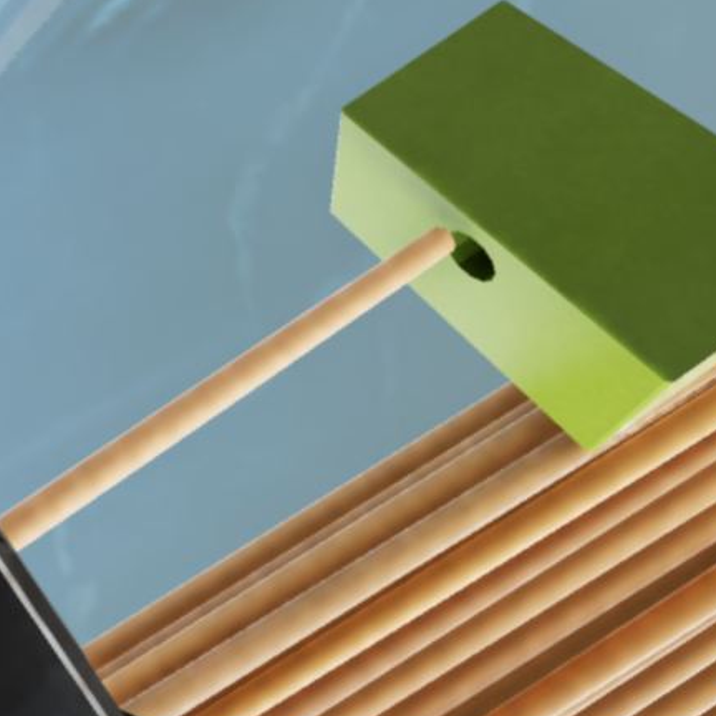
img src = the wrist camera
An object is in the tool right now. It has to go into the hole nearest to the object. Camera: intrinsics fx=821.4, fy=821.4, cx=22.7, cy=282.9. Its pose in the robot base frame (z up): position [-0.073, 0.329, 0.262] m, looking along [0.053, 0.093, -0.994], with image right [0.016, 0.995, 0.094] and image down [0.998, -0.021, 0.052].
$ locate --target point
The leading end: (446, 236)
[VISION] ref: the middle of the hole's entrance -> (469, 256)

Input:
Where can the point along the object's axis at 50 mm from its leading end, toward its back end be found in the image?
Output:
(216, 393)

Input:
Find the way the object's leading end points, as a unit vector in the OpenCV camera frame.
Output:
[0.83, -0.55, 0.05]

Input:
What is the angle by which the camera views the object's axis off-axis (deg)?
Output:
63 deg

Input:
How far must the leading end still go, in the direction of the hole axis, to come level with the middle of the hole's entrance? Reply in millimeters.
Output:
3 mm

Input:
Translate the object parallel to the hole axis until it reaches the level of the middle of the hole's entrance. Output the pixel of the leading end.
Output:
(462, 225)

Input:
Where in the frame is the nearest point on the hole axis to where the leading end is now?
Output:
(454, 266)

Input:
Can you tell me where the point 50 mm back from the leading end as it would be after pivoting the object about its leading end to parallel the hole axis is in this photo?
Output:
(217, 394)

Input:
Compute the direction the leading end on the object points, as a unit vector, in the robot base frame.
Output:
[-0.53, 0.85, 0.00]

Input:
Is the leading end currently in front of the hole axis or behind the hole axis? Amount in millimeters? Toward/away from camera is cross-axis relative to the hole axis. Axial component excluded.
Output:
in front, 5 mm

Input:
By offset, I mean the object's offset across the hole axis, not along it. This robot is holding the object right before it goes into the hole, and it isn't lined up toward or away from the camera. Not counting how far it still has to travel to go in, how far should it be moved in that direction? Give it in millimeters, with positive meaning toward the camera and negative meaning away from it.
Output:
-5 mm

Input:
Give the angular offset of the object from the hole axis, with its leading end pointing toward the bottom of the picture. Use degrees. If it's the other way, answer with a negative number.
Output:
0

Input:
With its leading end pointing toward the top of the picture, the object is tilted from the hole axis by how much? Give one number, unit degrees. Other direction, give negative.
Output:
0

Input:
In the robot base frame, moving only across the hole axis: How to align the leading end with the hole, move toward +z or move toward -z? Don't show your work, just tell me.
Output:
-z

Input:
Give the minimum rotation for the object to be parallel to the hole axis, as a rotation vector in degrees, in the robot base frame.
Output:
[0, 0, 0]

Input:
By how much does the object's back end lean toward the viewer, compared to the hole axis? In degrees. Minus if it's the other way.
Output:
0

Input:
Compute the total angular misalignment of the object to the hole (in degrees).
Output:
0 deg
